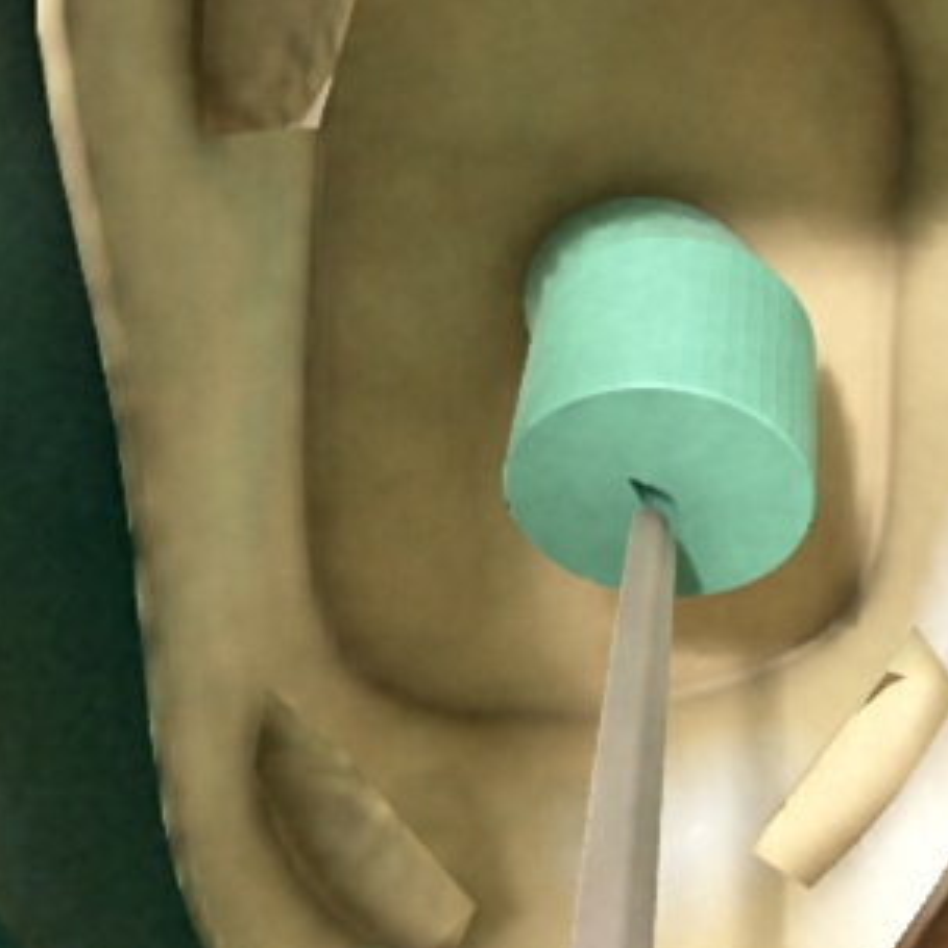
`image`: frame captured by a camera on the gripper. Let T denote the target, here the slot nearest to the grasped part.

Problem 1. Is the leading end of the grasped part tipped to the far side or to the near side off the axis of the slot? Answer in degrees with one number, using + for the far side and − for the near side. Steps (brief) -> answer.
If it were straight, the grasped part would be seen about 48° from end-on
It's seen about 30° from end-on
Its back end leans 48 - 30 = 18° to the near side, so its leading end points to the far side
Answer: 18
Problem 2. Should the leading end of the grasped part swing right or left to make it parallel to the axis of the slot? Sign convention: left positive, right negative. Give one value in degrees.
-1
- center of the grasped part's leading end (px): (657, 515)
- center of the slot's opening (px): (658, 500)
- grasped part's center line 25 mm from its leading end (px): (649, 610)
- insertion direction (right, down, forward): [0.09, -0.83, 0.55]
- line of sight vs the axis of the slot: 48 degrees
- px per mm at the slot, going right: 6.9
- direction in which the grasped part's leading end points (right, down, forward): [0.06, -0.62, 0.78]
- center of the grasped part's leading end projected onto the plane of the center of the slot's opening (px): (657, 509)
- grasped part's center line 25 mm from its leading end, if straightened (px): (642, 652)
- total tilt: 18 degrees
